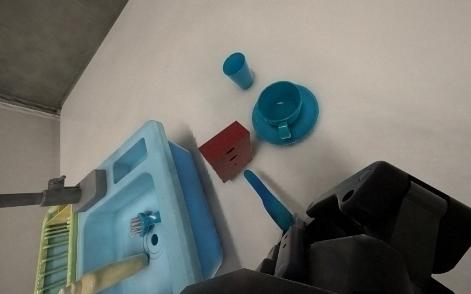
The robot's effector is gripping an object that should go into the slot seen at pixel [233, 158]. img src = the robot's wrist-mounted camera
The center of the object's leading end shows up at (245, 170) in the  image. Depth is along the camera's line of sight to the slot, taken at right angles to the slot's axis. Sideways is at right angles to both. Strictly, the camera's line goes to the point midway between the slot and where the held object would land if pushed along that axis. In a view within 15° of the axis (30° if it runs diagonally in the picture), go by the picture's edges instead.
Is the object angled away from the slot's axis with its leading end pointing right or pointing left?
Right
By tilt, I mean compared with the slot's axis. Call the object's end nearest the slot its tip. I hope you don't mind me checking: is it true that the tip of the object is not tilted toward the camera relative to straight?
Yes
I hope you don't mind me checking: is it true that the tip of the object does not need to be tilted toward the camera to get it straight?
No
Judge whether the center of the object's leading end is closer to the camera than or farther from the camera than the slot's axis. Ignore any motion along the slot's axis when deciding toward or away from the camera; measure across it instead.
Farther
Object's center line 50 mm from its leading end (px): (269, 199)
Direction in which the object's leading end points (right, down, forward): [-0.45, -0.47, 0.76]
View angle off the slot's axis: 64°
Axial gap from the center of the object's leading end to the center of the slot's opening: 21.1 mm
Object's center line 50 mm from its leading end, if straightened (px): (273, 201)
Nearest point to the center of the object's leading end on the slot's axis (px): (243, 169)
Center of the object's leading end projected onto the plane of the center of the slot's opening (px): (235, 160)
